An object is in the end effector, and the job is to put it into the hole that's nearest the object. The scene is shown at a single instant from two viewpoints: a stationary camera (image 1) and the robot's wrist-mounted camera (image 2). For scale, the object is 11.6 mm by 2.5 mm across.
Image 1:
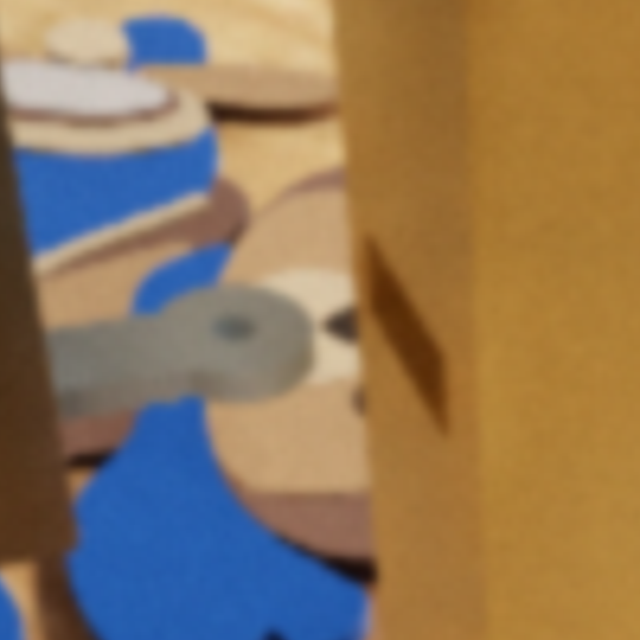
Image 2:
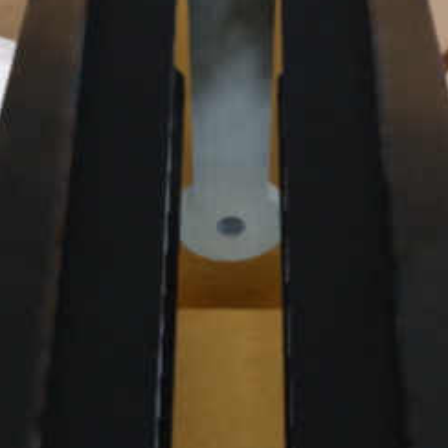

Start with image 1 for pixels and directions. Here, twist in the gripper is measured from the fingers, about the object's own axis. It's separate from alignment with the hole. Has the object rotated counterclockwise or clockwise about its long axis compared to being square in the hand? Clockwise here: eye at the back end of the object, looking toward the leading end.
counterclockwise

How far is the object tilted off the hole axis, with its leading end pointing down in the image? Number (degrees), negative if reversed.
1

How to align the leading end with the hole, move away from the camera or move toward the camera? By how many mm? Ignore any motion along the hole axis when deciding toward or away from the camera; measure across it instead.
away, 1.0 mm

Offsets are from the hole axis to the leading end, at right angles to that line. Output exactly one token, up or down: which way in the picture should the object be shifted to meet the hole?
down

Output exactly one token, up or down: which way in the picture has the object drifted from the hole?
up

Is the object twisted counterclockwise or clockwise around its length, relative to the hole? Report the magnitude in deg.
counterclockwise, 2°

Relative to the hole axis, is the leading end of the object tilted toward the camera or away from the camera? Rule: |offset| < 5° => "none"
none

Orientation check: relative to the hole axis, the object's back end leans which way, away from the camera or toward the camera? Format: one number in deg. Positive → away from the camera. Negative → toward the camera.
-1
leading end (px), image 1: (310,329)
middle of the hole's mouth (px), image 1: (406,334)
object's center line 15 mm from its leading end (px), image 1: (110,365)
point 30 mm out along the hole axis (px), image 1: (10,415)
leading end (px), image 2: (230,252)
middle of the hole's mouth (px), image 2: (227,281)
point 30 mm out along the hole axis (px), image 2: (228,87)
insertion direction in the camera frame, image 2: [-0.01, 0.73, 0.68]
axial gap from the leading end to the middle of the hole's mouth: 7.3 mm
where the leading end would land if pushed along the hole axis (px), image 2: (230,295)
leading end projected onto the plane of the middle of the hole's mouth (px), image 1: (403,310)
